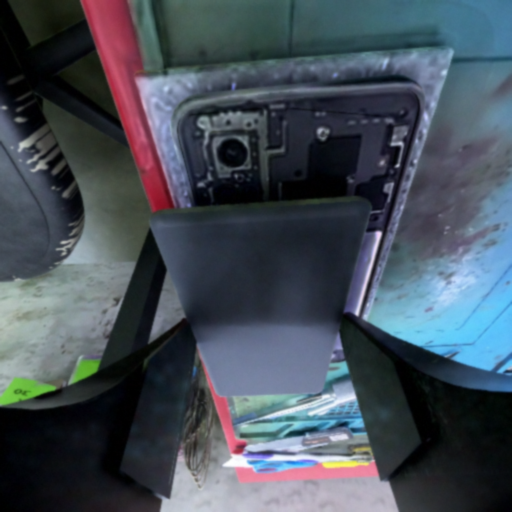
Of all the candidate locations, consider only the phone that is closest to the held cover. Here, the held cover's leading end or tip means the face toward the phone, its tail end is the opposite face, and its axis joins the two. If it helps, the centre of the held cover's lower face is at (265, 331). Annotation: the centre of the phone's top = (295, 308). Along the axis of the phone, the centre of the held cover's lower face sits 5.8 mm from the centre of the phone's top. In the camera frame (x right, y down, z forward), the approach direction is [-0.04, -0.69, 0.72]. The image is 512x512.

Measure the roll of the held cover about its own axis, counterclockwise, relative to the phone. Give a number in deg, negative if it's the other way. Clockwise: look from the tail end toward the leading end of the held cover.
-1

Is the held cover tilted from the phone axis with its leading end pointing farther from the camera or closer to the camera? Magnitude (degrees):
1° closer

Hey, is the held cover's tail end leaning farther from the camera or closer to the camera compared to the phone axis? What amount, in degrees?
1° farther

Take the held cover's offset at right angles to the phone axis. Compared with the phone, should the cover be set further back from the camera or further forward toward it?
Further forward

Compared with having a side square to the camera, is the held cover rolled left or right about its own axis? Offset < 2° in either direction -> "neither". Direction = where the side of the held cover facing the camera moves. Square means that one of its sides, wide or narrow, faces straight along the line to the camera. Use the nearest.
neither

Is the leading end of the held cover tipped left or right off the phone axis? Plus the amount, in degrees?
1° right

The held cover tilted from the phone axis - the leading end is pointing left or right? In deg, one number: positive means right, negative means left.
1
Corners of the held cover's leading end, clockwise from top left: (142, 207), (375, 194), (322, 389), (216, 393)
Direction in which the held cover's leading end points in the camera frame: [-0.02, -0.71, 0.71]
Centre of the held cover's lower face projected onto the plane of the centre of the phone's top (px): (264, 322)
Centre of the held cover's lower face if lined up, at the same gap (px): (297, 318)
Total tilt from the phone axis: 2°
